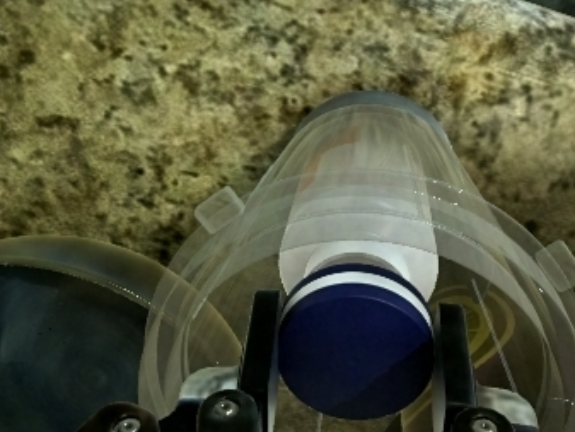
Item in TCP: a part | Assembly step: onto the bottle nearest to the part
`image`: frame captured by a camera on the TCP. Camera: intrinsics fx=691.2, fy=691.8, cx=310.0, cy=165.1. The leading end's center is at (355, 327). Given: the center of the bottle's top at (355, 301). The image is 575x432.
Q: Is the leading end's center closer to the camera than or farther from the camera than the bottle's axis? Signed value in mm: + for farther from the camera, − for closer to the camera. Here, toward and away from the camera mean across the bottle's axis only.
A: -2.2
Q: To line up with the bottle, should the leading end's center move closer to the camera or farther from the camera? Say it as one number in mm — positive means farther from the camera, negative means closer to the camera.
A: 2.2
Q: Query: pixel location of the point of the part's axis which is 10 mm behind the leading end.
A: (354, 352)
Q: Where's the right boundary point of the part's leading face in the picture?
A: (432, 332)
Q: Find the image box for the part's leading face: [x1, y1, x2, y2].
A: [280, 262, 433, 386]
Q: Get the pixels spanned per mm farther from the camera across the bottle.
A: 3.0
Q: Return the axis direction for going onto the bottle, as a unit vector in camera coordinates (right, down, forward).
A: [0.09, -0.34, 0.93]
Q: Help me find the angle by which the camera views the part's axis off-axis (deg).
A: 38°
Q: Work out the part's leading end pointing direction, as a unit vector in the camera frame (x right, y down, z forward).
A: [0.09, -0.42, 0.90]
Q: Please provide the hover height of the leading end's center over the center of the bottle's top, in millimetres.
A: 16.1 mm
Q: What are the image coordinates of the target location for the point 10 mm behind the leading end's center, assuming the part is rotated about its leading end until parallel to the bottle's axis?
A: (354, 349)
